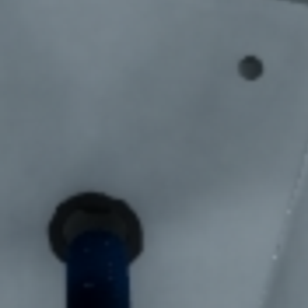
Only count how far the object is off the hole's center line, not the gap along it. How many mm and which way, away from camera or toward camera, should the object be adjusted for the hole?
2.0 mm toward the camera.
